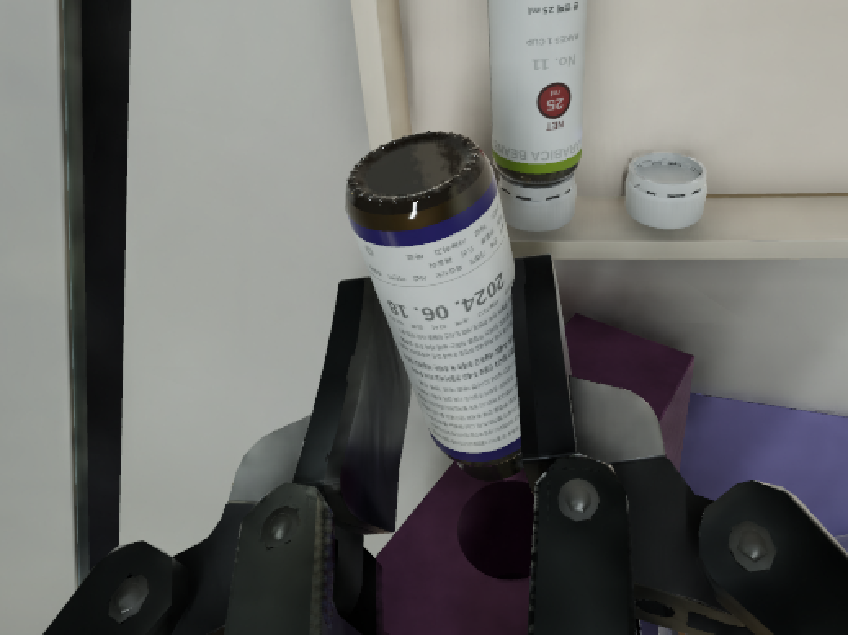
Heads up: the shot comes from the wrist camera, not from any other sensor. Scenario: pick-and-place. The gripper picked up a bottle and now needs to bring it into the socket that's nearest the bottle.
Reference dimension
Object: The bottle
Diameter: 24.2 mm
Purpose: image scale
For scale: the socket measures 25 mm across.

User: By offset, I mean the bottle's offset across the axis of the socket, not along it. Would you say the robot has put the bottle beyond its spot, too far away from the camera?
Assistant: No
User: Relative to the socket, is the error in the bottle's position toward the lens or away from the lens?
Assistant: Toward the lens
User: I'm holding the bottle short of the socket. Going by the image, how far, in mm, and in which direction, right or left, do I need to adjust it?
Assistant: 2.3 mm, right
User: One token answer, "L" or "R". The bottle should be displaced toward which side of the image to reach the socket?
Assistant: R
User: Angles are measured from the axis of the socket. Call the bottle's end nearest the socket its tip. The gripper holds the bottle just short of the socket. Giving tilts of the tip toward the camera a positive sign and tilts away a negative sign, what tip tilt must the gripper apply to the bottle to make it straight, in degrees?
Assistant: +4°
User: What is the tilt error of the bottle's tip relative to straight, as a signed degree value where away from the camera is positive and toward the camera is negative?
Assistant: +4°
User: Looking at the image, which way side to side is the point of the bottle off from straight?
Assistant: Right
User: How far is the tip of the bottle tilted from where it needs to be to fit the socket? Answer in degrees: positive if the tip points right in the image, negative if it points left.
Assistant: +8°
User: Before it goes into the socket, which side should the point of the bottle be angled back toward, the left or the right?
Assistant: It should be angled back toward the left.
